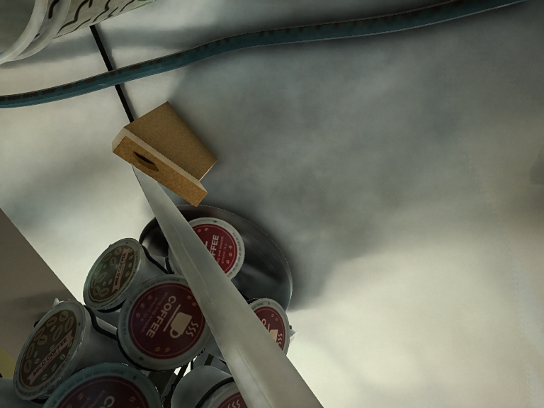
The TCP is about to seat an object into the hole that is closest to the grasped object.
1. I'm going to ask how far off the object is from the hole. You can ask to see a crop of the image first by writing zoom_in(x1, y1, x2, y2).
zoom_in(90, 140, 190, 240)
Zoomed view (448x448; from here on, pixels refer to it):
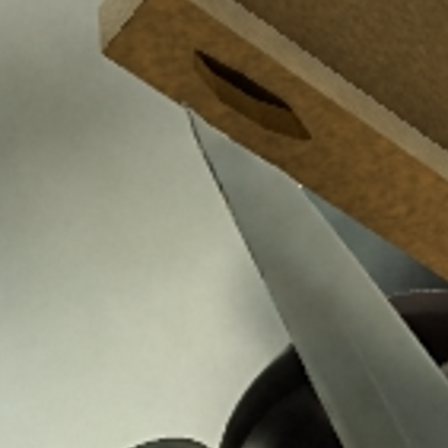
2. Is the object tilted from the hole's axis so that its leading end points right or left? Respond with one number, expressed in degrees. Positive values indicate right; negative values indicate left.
-4
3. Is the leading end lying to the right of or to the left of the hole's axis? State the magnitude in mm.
left, 2.9 mm
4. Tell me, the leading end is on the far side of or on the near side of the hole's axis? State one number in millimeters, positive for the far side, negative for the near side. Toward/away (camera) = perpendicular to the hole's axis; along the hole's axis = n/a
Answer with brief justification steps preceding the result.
Leading end at (238, 146), hole at (250, 100)
Gap along the axis ≈ 24.6 mm
Pushed straight in, it lands at (220, 88)
Its miss has a component of 19.1 px to the near side
Scale that way ≈ 7.91 px/mm
Offset = 19.1 / 7.91 = 2.4 mm
Answer: -2.4
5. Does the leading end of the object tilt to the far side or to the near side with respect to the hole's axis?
near side
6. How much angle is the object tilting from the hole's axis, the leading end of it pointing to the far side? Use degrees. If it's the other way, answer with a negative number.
-4
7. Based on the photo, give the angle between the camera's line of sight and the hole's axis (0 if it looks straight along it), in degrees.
16°
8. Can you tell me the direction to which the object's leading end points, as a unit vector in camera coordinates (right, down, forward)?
[-0.47, -0.41, 0.78]
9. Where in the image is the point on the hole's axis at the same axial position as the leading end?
(271, 158)
